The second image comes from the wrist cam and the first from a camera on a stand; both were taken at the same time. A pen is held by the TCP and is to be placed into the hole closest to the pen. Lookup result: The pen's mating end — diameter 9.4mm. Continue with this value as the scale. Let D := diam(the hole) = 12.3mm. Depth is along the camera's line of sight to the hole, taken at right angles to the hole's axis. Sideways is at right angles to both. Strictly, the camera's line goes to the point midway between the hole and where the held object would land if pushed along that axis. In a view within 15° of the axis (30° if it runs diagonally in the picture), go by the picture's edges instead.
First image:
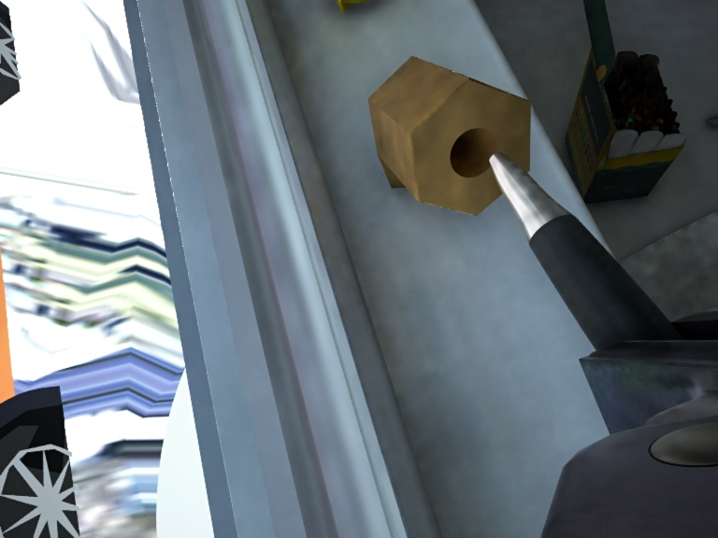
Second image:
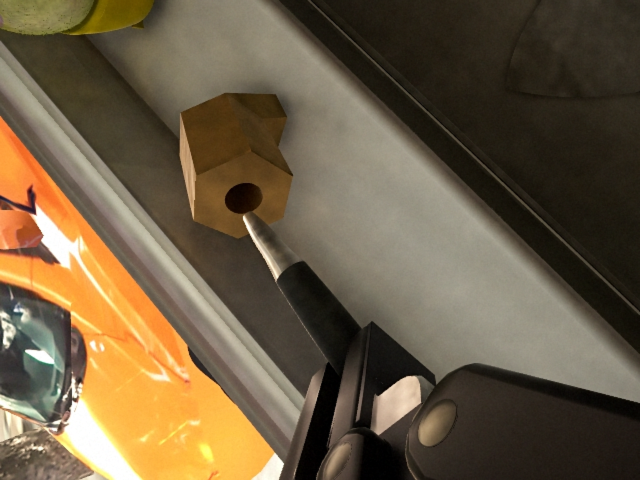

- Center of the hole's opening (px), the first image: [473, 153]
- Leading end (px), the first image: [495, 157]
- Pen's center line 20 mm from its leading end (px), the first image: [543, 220]
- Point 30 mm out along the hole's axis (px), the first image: [541, 200]
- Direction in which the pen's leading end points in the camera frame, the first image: [-0.31, -0.76, 0.57]
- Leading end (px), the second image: [247, 214]
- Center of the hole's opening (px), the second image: [244, 198]
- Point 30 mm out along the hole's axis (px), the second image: [268, 264]
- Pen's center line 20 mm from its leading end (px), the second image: [284, 263]
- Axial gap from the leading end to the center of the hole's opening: 10.3 mm
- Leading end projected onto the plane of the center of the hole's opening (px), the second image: [240, 194]
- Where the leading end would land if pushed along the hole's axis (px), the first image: [475, 144]

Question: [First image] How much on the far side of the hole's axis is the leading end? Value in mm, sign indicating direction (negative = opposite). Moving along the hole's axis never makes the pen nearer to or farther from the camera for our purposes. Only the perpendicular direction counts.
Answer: -0.9

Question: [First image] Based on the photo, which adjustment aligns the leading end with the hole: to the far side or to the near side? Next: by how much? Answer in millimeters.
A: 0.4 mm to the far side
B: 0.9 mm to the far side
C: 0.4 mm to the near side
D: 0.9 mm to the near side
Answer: B

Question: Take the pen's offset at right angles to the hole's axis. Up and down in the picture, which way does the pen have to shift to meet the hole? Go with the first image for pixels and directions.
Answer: Down

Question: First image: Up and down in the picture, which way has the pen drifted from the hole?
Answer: Up

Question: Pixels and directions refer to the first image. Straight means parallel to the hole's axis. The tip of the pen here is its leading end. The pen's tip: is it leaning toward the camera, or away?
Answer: toward

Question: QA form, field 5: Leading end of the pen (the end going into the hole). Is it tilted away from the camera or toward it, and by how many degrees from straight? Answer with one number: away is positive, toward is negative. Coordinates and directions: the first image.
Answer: -17°

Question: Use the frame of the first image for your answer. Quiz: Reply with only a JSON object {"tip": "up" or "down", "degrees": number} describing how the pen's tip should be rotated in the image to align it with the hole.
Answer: {"tip": "down", "degrees": 14}
